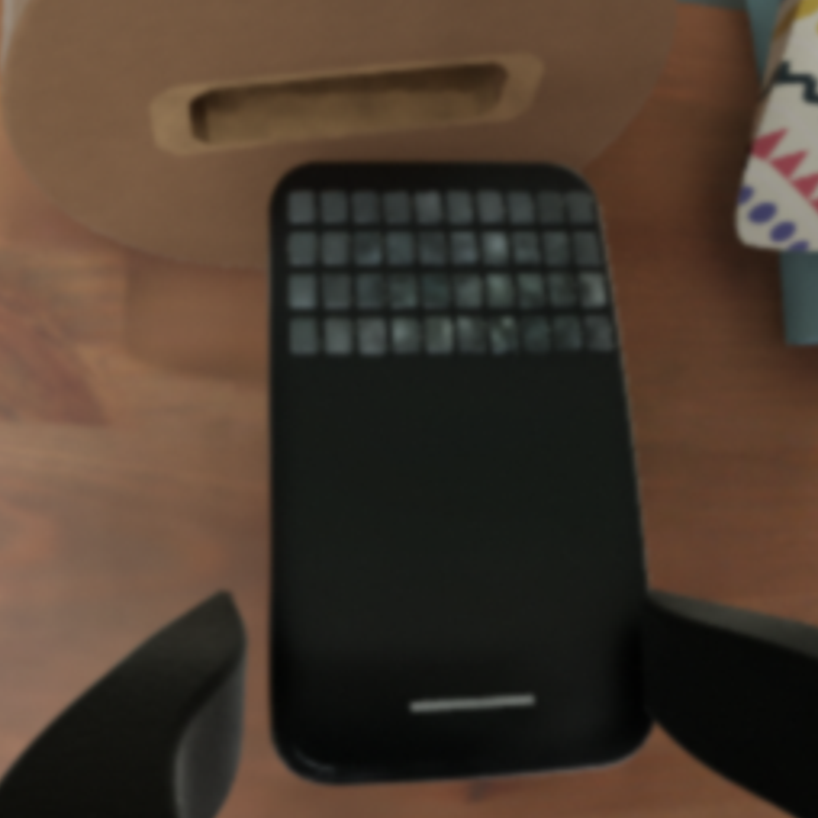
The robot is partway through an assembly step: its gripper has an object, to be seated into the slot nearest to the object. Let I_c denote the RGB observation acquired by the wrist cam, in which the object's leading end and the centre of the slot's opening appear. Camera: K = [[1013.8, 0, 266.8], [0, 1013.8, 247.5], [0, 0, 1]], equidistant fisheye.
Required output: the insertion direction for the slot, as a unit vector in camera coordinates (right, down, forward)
[-0.13, -0.86, 0.48]
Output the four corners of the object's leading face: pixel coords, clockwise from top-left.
(291, 155), (573, 157), (556, 192), (290, 191)
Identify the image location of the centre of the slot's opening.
(350, 103)
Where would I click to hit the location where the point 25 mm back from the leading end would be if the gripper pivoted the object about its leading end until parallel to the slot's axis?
(462, 300)
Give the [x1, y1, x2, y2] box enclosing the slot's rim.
[190, 62, 507, 144]
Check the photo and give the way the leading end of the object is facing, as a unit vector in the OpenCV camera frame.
[0.00, -0.89, 0.45]
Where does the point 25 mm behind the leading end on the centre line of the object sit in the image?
(442, 305)
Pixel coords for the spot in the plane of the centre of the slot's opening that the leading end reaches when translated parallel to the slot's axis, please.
(410, 95)
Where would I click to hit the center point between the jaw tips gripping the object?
(458, 633)
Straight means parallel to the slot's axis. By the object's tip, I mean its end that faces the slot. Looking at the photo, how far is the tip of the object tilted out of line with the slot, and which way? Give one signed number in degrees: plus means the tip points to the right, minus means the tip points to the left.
8°
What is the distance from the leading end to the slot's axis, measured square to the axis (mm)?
11
